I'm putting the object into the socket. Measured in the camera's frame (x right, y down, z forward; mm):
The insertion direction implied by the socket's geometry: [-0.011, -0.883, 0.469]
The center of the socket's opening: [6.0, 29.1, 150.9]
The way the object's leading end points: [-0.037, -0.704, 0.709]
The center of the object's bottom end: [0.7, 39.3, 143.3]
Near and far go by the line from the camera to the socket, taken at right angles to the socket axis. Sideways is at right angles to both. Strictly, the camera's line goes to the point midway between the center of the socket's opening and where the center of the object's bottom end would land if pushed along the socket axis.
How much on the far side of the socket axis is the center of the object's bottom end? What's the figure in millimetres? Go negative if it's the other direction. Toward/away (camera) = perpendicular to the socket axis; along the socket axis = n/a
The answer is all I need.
-2.0
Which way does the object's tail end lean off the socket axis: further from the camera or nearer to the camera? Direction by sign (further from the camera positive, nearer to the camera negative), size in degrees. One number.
-17
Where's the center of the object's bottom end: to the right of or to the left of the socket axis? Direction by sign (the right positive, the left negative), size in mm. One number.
-5.4
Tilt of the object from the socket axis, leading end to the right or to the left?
Left
